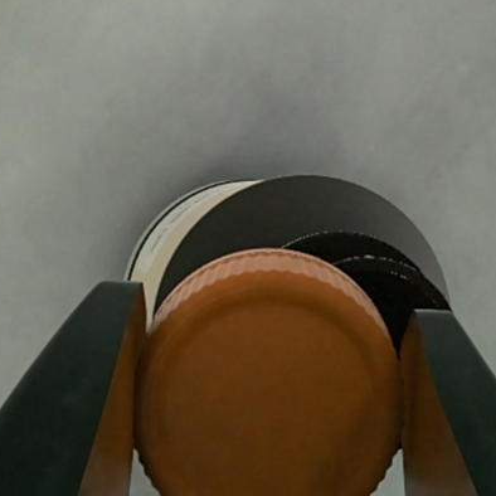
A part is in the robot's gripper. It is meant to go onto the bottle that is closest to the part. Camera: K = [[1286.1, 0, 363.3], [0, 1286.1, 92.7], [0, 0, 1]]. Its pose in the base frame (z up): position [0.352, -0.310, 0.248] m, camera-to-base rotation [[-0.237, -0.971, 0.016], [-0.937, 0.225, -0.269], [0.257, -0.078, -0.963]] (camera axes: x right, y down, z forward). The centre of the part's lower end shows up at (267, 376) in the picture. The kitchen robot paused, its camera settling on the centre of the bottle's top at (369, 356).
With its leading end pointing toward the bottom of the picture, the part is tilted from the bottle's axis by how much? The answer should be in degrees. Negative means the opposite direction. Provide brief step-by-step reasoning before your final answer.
Leading end at (267, 376)
10 mm back along its center line: (268, 395)
If it were straight, that would be at (284, 388)
The difference has a component of 6.8 px toward the bottom of the picture
At about 9.53 px/mm, that's 6.8 / 9.53 = 0.7 mm
Its rear end leans asin(0.7 / 10) = 4° that way, so its leading end points toward the top of the picture
Answer: -4

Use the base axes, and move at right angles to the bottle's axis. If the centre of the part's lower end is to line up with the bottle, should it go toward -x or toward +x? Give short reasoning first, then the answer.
Move to the right ≈ 13.4 mm, along [-0.25, -0.97, 0.00]
Move toward the bottom of the picture ≈ -1.1 mm, along [-0.97, 0.25, 0.00]
x: 13.4 × -0.25 + -1.1 × -0.97 = -2.3 mm
Answer: -x

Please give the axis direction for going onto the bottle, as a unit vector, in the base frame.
[0.00, 0.00, -1.00]

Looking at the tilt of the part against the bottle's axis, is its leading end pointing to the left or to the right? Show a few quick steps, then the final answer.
Leading end at (267, 376)
10 mm back along its center line: (268, 395)
If it were straight, that would be at (284, 388)
The difference has a component of 16.4 px to the left
At about 9.24 px/mm, that's 16.4 / 9.24 = 1.8 mm
Its rear end leans asin(1.8 / 10) = 10° that way, so its leading end points to the right
Answer: Right

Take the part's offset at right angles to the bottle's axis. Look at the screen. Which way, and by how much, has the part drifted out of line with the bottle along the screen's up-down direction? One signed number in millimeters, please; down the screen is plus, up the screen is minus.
+1.1 mm

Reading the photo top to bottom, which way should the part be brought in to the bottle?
Toward the top

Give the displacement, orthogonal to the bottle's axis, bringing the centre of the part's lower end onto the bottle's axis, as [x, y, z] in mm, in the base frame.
[-2.2, -13.3, 0.0]

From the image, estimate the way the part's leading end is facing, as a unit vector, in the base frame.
[0.03, -0.19, -0.98]

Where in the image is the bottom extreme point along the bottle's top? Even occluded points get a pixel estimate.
(369, 458)

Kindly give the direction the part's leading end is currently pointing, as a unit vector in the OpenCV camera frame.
[-0.08, 0.01, 1.00]

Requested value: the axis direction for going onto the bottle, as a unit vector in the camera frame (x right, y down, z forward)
[-0.26, 0.08, 0.96]

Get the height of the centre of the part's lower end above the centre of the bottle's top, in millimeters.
5.1

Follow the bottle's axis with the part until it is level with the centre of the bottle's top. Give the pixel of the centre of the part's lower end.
(259, 370)

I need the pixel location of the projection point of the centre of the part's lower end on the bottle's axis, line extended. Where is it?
(380, 362)
